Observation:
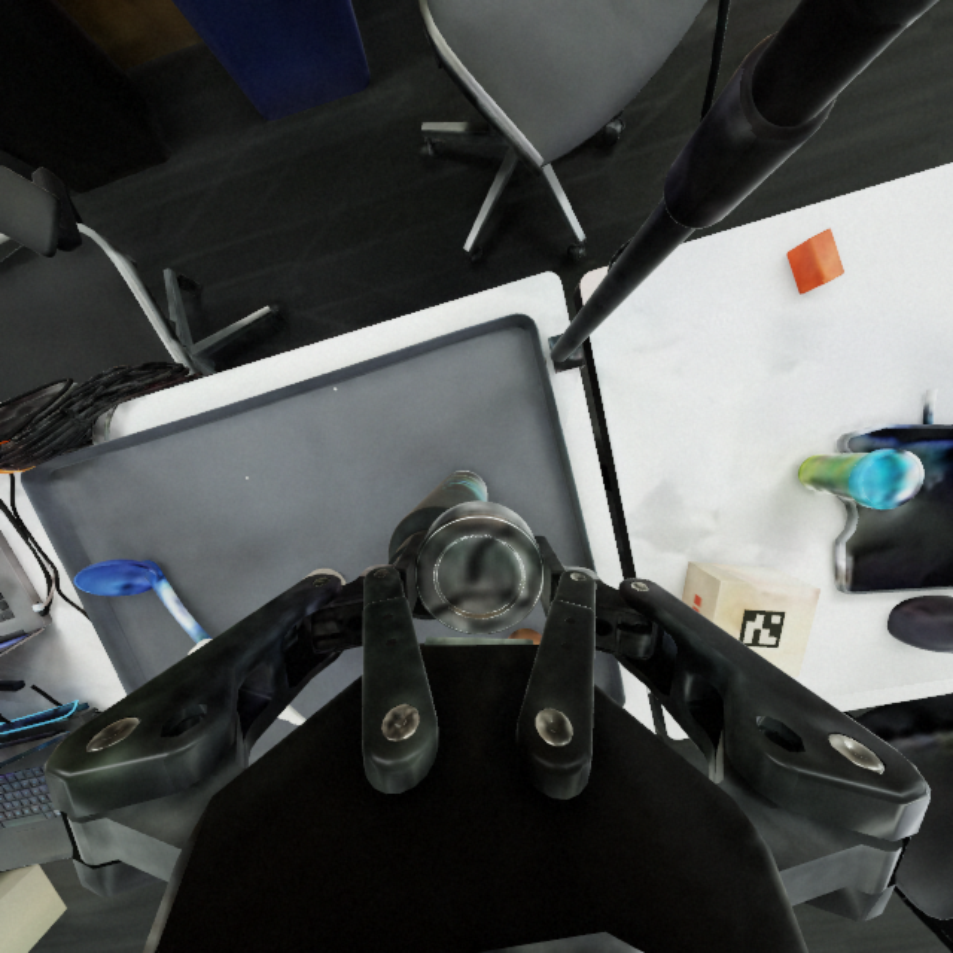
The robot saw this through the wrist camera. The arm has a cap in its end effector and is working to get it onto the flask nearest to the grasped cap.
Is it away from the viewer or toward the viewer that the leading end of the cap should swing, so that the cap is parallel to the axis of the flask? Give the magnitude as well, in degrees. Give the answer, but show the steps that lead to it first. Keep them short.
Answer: Leading end at (479,555)
20 mm back along its center line: (479,575)
If it were straight, that would be at (478,574)
The difference has a component of 1.3 px away from the viewer
At about 2.18 px/mm, that's 1.3 / 2.18 = 0.6 mm
Its back end leans asin(0.6 / 20) = 2° that way, so its leading end points toward the viewer
So: away, 2°

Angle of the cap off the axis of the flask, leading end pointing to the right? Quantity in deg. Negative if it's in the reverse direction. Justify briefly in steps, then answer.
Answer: Leading end at (479,555)
20 mm back along its center line: (479,575)
If it were straight, that would be at (478,574)
The difference has a component of 1.6 px to the right
At about 2.31 px/mm, that's 1.6 / 2.31 = 0.7 mm
Its back end leans asin(0.7 / 20) = 2° that way, so its leading end points to the left
So: -2

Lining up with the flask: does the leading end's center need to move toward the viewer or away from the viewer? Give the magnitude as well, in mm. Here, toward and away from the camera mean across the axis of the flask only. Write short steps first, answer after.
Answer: Leading end at (479,555), flask at (425,582)
Gap along the axis ≈ 17.0 mm
Pushed straight on, it lands at (480,542)
Its miss has a component of 53.2 px toward the viewer
Scale that way ≈ 1.65 px/mm
Offset = 53.2 / 1.65 = 32.2 mm
So: away, 32.2 mm

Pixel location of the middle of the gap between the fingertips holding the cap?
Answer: (479,550)

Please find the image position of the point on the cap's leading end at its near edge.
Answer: (495,502)

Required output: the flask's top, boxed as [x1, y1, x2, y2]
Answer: [384, 541, 467, 620]

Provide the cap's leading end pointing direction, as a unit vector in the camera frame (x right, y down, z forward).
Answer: [0.02, -0.18, 0.98]

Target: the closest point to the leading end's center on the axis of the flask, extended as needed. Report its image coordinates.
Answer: (418,598)
